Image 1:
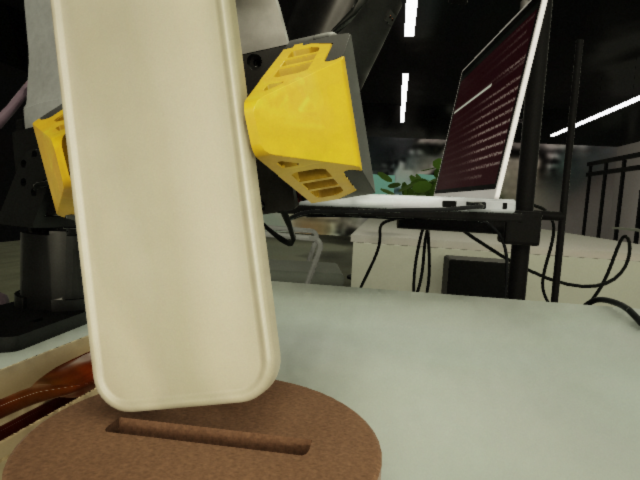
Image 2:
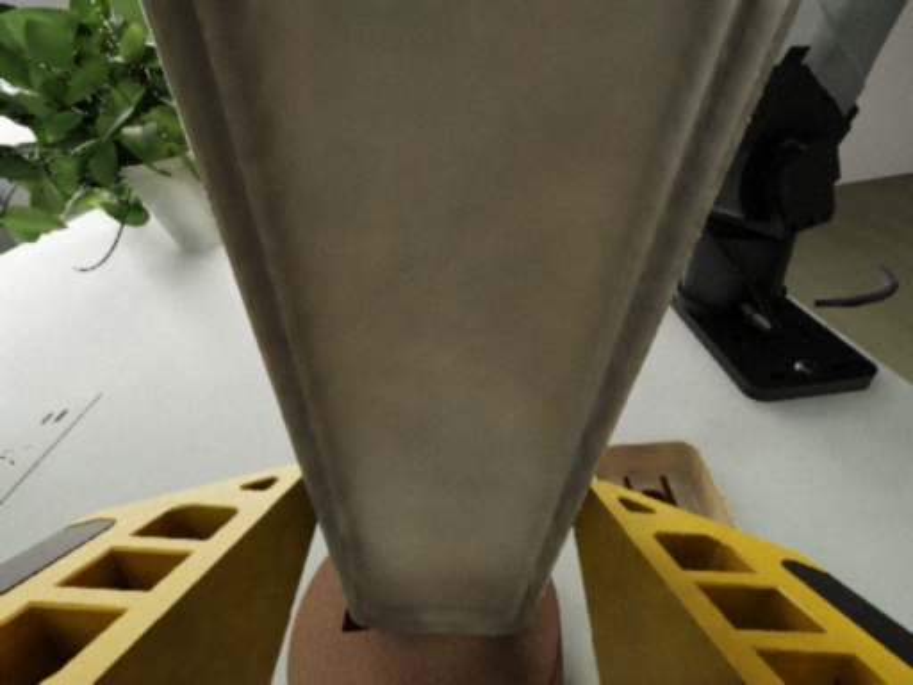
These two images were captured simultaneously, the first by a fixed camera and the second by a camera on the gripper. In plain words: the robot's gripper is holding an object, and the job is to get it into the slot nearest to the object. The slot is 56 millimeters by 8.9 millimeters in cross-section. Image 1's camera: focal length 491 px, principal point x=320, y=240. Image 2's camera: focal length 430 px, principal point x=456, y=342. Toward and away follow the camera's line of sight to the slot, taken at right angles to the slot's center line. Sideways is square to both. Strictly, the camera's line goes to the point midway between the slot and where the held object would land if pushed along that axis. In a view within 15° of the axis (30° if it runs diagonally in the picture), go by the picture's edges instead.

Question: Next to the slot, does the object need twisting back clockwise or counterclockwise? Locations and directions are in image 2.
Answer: counterclockwise
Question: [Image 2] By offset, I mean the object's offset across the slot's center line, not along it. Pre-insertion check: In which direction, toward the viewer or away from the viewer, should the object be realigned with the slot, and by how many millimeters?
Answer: Away from the viewer, 8.6 mm
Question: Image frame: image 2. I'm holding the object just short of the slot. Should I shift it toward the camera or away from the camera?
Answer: I should shift it away from the camera.
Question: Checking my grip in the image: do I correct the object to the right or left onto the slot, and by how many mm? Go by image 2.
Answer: Left, 4.3 mm
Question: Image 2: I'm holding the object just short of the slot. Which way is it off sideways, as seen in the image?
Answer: Right.
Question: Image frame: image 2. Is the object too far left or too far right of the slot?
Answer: right
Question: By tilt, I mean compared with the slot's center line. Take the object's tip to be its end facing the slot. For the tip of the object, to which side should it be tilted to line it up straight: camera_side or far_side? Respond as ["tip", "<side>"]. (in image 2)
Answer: ["tip", "camera_side"]
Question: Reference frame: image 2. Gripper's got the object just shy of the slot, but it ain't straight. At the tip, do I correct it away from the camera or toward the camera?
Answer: Toward
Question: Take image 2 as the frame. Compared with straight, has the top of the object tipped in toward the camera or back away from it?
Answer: It has tipped 10 degrees in toward the camera.
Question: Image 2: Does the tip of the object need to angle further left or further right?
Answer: Further right
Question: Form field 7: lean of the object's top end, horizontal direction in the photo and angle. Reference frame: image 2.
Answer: Right, 8°
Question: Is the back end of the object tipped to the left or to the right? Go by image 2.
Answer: right
